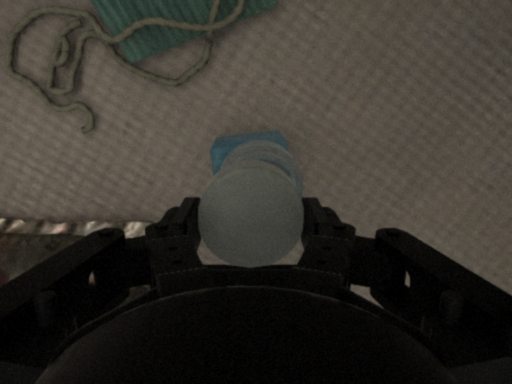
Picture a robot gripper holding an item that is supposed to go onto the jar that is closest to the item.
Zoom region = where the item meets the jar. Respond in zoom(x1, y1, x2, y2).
zoom(160, 130, 340, 310)
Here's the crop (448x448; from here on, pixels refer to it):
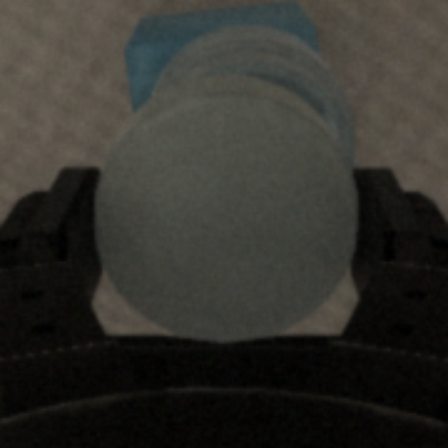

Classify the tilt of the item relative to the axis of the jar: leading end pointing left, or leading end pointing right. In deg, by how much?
0 degrees

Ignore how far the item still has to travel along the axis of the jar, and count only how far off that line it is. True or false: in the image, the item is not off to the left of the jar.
False

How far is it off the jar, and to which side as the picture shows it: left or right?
5.9 mm to the left

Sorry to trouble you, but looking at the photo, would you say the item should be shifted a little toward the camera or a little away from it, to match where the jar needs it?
toward

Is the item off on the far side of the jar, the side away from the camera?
Yes

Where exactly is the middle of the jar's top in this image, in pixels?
(251, 165)

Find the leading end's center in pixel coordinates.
(226, 193)

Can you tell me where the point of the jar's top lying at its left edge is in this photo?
(147, 172)

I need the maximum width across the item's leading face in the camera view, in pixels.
244 px

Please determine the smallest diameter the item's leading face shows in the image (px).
229 px

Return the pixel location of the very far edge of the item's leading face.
(235, 304)

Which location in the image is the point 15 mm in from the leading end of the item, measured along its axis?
(226, 218)

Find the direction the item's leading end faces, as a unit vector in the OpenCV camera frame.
[-0.02, -0.28, 0.96]

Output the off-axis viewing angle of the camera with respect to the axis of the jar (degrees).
17 degrees

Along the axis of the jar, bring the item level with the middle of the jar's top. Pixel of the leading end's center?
(225, 175)
